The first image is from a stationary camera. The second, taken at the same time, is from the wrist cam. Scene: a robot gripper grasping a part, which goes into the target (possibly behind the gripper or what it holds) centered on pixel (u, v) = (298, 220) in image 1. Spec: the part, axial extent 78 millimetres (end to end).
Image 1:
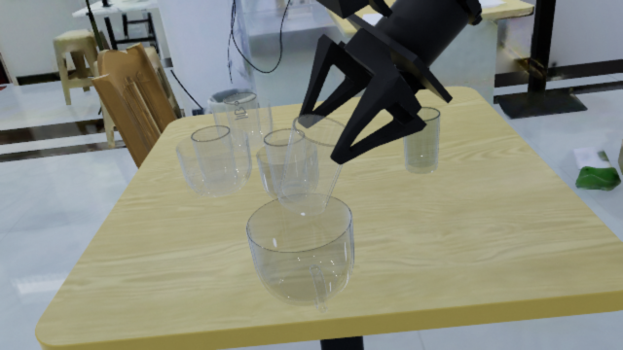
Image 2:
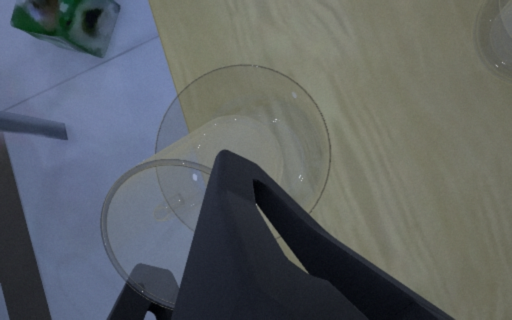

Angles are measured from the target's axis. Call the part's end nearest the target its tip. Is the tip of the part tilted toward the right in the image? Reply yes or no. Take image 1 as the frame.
no

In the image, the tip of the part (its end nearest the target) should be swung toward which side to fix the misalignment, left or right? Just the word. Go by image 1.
right

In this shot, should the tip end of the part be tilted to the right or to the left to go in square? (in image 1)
It should be tilted to the right.

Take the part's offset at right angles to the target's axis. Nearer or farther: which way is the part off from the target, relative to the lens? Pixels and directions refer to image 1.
Farther

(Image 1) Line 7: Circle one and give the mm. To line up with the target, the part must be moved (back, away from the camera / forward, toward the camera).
Forward, toward the camera, 2.8 mm

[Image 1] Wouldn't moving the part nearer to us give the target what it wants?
Yes

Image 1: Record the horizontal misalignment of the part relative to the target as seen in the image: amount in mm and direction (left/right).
5.3 mm right

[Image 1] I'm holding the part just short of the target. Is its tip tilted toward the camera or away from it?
Away from the camera.

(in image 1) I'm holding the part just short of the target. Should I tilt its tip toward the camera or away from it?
Toward the camera.
